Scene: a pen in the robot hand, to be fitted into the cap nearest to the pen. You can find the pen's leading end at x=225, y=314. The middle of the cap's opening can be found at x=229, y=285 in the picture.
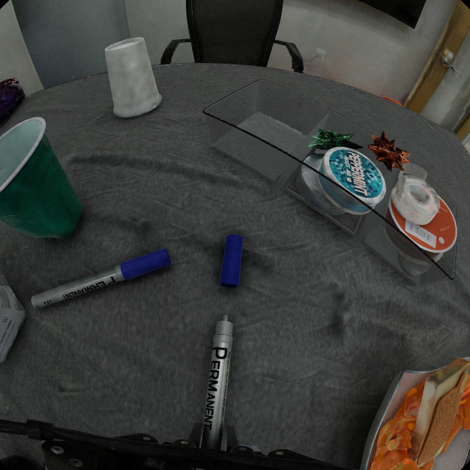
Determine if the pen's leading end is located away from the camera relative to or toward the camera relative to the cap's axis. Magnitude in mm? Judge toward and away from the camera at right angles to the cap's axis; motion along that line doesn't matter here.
Hard to tell from this view: somewhere between 17.0 mm toward and 0.0 mm. I'd look again from closer, or from another side.

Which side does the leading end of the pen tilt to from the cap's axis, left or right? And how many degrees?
0°

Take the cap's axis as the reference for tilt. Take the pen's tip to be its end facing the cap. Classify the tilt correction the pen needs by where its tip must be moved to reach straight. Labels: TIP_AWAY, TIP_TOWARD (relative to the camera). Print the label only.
TIP_TOWARD

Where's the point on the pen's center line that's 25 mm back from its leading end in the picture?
x=222, y=343

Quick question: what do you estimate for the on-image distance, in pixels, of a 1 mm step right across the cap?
1.2

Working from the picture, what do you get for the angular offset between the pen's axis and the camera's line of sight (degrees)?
69°

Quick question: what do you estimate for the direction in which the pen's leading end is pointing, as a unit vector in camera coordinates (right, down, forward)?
[0.09, -0.75, 0.66]

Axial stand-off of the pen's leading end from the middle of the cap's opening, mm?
25.8 mm

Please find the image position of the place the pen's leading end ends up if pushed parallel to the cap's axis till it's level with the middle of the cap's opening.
x=229, y=284

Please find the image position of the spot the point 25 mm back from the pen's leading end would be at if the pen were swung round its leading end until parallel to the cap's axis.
x=222, y=344
